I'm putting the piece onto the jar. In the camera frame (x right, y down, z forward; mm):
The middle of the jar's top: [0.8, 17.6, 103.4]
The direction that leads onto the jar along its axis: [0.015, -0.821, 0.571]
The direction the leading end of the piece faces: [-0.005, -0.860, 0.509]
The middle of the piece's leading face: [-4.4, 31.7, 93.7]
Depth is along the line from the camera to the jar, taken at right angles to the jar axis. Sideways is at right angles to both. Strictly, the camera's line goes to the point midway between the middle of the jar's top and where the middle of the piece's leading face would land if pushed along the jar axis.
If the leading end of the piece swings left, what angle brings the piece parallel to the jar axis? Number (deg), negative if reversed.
-1

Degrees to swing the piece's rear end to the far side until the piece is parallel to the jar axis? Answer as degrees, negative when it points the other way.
-4

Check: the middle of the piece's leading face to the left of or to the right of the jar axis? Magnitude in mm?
4.9 mm left
